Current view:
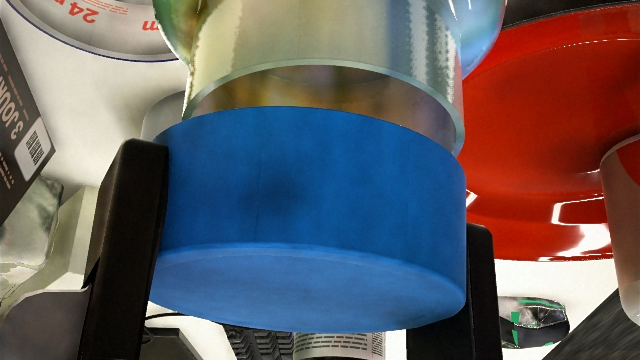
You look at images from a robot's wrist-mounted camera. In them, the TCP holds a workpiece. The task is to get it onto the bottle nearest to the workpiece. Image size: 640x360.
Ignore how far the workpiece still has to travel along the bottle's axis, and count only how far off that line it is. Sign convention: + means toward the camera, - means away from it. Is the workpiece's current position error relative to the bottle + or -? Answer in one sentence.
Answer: The error is -.
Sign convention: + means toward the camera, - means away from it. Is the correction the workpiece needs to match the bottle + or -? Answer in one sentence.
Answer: The correction is +.
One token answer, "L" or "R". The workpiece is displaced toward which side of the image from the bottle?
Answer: L
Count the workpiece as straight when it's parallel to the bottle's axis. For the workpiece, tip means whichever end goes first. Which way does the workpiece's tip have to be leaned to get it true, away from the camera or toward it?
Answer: Away
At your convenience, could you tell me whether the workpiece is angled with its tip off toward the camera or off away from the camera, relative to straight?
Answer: Toward
